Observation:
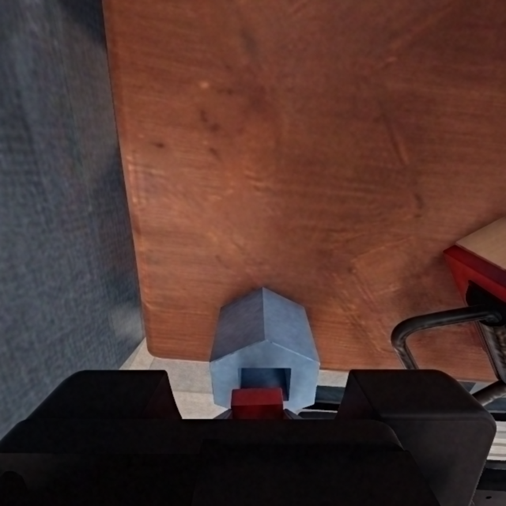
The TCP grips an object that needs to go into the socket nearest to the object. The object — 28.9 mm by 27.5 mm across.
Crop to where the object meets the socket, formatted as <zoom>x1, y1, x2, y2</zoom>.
<zoom>200, 330, 330, 460</zoom>
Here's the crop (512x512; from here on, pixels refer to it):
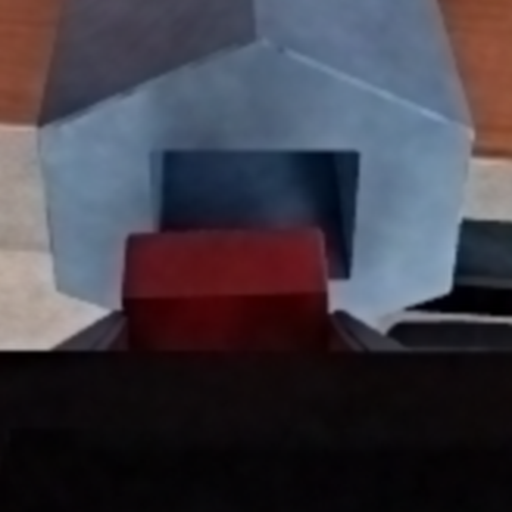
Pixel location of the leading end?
(228, 287)
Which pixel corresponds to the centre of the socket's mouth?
(253, 218)
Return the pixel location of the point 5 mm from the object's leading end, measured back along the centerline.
(228, 320)
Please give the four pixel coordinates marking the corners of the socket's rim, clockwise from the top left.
(148, 150), (360, 150), (350, 280), (155, 280)
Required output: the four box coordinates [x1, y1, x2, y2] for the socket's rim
[148, 150, 360, 280]
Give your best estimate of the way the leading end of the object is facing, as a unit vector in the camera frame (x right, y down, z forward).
[0.01, -0.42, 0.91]
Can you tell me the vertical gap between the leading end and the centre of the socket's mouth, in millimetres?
5.8 mm
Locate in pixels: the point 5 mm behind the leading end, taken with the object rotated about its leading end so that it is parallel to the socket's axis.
(228, 320)
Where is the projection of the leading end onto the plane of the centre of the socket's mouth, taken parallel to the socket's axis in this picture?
(228, 251)
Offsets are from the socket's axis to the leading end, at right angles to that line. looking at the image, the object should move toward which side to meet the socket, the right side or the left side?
the right side
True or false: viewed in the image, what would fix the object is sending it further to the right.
True
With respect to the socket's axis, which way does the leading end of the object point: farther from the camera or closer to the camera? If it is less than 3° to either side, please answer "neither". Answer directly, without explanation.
neither
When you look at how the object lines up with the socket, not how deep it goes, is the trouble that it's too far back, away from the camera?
Yes
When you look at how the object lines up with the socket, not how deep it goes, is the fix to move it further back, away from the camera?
No
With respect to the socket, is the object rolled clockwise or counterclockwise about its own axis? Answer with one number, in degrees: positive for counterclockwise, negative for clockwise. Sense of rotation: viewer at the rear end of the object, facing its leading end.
3
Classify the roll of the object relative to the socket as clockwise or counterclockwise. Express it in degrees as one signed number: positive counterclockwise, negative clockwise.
3
